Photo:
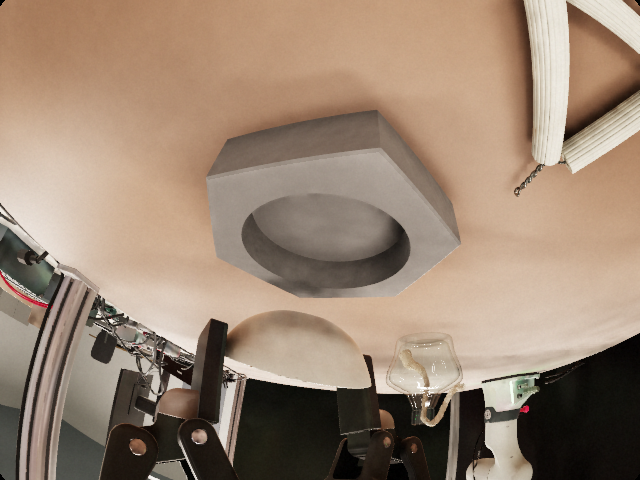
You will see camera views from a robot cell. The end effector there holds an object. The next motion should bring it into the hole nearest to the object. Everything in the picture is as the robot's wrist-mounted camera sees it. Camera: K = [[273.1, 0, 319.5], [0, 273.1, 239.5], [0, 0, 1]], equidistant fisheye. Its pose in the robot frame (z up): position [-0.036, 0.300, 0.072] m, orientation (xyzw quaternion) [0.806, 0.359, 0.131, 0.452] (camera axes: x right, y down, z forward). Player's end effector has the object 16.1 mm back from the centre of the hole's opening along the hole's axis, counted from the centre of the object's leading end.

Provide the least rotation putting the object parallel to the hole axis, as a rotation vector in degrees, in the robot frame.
[-12, -3, 0]

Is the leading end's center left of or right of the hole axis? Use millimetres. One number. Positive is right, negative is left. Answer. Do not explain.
-4.2

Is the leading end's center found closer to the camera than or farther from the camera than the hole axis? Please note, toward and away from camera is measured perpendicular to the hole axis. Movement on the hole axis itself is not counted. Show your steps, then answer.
Leading end at (305, 315), hole at (324, 253)
Gap along the axis ≈ 16.1 mm
Pushed straight in, it lands at (310, 282)
Its miss has a component of 30.8 px farther from the camera
Scale that way ≈ 1.12 px/mm
Offset = 30.8 / 1.12 = 27.5 mm
=> Farther

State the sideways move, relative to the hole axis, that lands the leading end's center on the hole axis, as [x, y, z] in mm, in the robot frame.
[-14.6, 23.8, 0.0]

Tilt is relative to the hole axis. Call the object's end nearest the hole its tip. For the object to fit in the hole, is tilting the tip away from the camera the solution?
Yes

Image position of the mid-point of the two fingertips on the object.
(289, 338)

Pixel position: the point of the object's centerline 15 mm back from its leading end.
(297, 348)

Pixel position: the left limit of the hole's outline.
(242, 241)

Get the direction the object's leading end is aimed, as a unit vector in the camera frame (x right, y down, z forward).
[0.21, -0.90, 0.39]

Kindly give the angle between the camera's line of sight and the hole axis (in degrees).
59

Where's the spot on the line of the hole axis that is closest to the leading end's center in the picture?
(319, 292)
